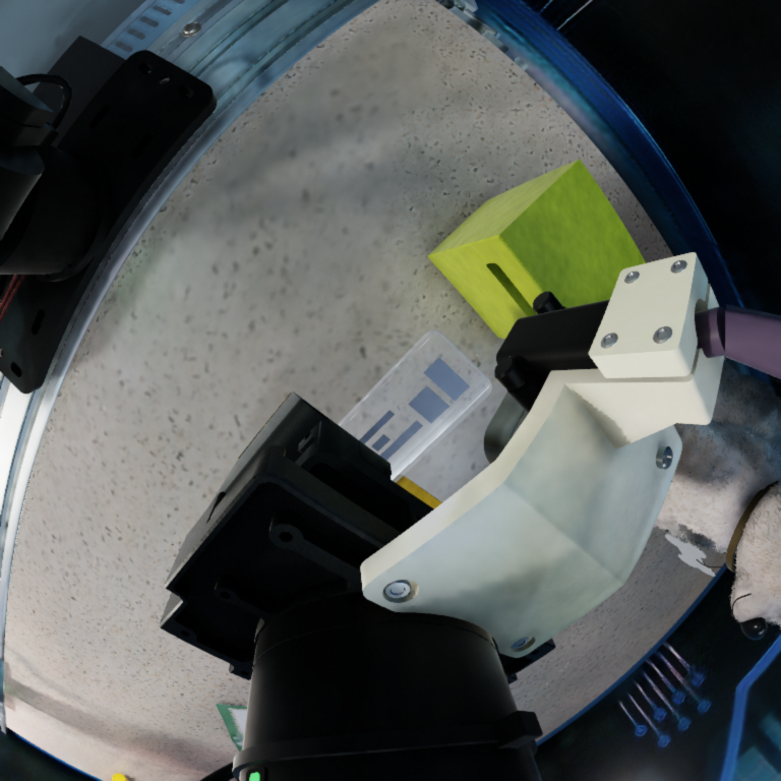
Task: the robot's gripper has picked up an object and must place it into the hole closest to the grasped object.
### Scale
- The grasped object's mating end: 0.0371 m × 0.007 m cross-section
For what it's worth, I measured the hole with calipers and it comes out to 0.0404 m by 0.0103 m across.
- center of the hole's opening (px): (521, 302)
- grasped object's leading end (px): (466, 356)
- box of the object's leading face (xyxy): [435, 326, 495, 385]
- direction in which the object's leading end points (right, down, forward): [0.68, -0.70, -0.23]

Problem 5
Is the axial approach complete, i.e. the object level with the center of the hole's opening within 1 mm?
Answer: no
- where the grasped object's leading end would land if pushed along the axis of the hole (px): (517, 304)
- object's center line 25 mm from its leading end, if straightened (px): (422, 401)

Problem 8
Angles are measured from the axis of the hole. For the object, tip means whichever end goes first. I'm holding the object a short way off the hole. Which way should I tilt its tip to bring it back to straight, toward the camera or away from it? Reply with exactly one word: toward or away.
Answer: away

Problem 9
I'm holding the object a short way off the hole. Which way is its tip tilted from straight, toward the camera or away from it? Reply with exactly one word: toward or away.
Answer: toward

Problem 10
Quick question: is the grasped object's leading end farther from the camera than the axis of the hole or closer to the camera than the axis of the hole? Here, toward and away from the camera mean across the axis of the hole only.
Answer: farther

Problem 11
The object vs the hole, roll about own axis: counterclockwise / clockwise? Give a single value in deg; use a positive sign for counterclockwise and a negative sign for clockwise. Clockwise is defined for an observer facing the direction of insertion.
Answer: -1
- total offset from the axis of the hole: 0.006 m
